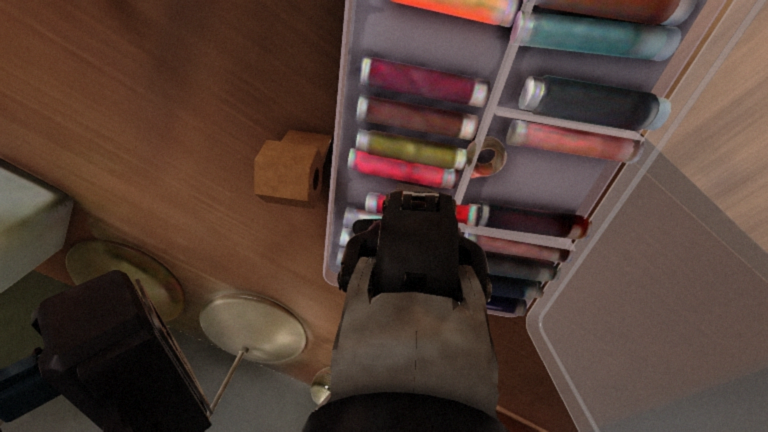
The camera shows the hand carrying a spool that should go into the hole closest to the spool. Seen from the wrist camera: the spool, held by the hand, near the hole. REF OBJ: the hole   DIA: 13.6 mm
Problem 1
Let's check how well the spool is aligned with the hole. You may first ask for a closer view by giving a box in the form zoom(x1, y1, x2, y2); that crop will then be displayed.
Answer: zoom(300, 160, 400, 260)
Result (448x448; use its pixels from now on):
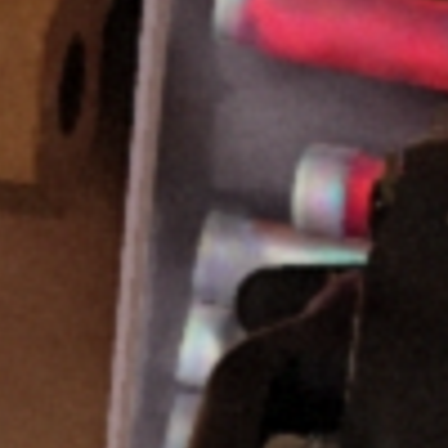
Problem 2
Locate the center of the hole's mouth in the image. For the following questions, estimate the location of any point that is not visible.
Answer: (72, 85)
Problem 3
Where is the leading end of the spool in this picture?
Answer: (306, 190)
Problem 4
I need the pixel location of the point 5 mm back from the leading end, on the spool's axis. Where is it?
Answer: (343, 194)
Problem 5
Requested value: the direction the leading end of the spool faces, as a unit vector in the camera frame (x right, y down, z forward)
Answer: [-0.97, -0.13, 0.20]
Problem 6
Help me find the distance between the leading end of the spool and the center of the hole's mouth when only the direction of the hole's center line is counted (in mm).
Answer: 31.8
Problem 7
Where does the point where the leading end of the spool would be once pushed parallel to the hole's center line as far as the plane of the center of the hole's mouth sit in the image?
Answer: (63, 156)
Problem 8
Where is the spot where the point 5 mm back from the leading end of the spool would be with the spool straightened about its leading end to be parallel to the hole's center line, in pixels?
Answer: (344, 195)
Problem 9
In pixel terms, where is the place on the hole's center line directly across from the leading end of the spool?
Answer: (315, 119)
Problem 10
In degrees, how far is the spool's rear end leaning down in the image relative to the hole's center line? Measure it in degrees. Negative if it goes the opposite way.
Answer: -1
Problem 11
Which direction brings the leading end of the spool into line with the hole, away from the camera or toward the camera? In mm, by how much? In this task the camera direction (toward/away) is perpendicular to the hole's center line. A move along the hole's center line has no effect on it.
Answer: Hard to tell from this view: probably between 9.0 mm toward and 3.0 mm away. A closer look or another angle would help.
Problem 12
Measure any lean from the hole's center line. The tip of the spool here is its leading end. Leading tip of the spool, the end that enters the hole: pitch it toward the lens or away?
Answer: Toward the lens
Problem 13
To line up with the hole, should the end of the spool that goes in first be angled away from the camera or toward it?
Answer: toward
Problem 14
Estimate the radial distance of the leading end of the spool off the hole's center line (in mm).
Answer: 9.3
